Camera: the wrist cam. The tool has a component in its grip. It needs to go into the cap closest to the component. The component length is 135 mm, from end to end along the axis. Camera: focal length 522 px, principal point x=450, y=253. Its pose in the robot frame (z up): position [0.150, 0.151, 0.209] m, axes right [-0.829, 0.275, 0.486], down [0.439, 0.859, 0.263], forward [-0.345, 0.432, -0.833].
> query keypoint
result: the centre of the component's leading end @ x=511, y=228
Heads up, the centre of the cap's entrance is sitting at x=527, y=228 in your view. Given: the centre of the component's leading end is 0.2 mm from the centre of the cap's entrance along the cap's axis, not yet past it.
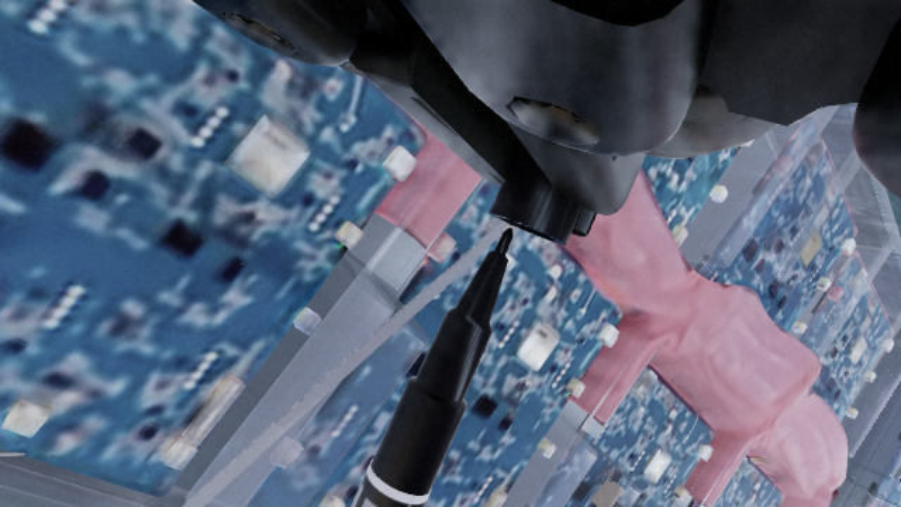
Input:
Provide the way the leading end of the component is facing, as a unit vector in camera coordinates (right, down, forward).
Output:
[0.41, -0.91, -0.01]

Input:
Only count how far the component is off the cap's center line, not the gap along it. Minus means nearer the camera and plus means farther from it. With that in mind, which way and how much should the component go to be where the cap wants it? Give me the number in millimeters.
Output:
-8 mm

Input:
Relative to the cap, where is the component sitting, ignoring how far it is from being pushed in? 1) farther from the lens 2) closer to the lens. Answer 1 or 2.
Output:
1

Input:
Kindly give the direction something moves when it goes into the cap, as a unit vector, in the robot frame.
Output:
[-0.73, -0.69, -0.03]

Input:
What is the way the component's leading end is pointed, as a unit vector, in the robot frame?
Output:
[-0.74, -0.68, -0.04]

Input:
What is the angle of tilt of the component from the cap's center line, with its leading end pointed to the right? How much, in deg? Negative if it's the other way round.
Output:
0

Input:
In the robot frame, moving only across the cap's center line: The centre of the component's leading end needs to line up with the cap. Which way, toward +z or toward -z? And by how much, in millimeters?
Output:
+z, 8 mm

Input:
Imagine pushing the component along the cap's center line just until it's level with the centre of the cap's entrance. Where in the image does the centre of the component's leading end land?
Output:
x=511, y=227

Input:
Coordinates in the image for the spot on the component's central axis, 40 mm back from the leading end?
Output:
x=400, y=474

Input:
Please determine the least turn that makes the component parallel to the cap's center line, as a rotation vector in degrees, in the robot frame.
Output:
[0, 0, 1]
